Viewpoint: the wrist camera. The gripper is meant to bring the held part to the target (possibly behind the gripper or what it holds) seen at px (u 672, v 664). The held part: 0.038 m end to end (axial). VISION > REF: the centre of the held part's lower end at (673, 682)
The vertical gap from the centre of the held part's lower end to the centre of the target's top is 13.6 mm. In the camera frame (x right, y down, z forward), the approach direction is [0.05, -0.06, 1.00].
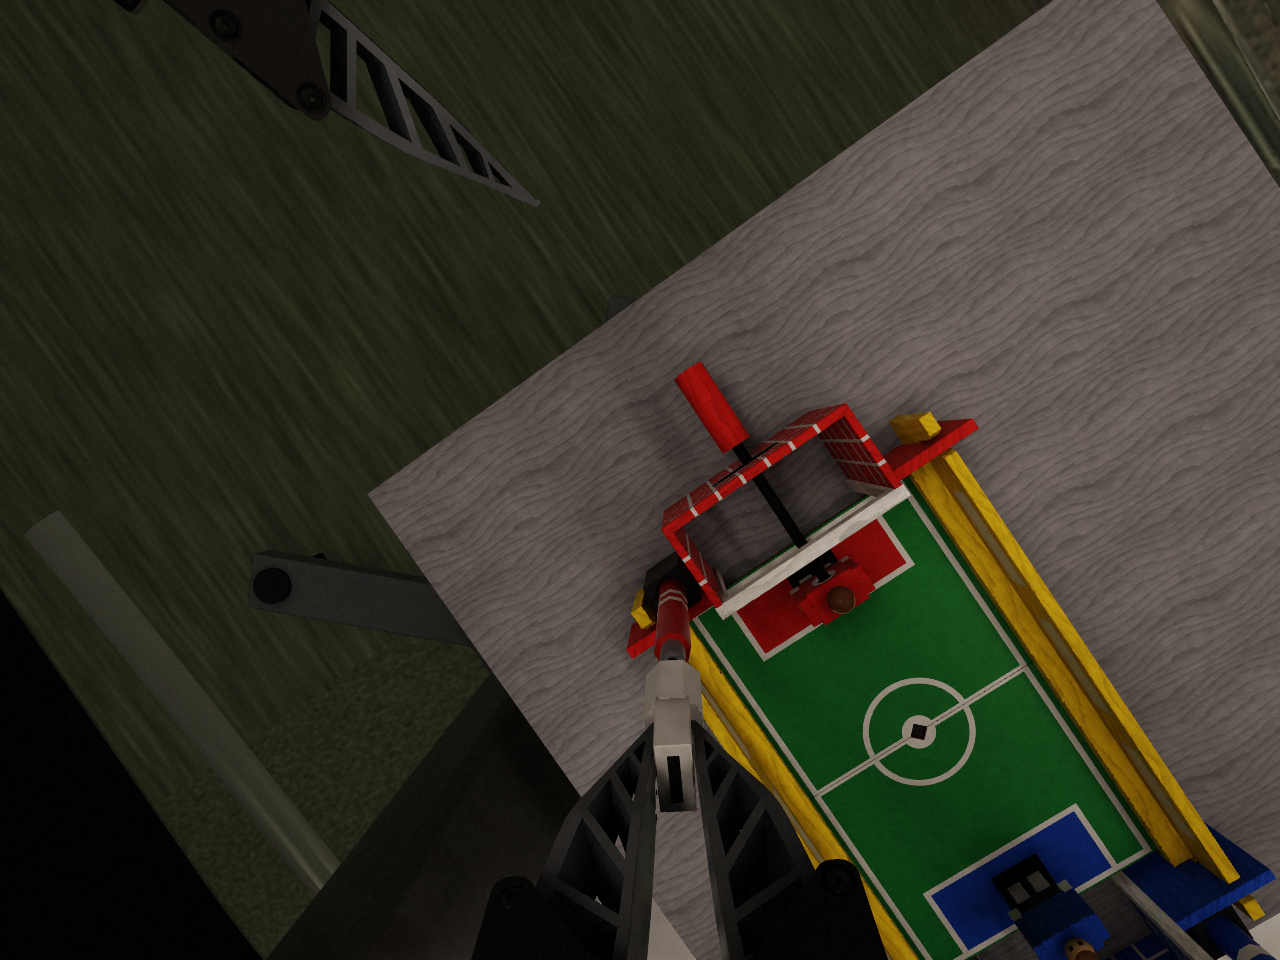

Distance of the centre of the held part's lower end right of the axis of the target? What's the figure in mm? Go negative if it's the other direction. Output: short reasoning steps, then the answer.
Leading end at (673, 682), target at (672, 664)
Gap along the axis ≈ 13.6 mm
Pushed straight on, it lands at (673, 666)
Its miss has a component of 0.7 px right
Scale that way ≈ 3.13 px/mm
Offset = 0.7 / 3.13 = 0.2 mm
Final answer: 0.2
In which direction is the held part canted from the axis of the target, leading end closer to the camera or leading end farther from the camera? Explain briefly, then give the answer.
Leading end at (673, 682)
30 mm back along its center line: (674, 755)
If it were straight, that would be at (673, 729)
The difference has a component of 28.4 px farther from the camera
At about 3.86 px/mm, that's 28.4 / 3.86 = 7.4 mm
Its back end leans asin(7.4 / 30) = 14° that way, so its leading end points closer to the camera
Final answer: closer
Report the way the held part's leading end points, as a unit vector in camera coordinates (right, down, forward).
[0.04, -0.31, 0.95]
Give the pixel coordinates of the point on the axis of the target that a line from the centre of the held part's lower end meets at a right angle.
(672, 680)
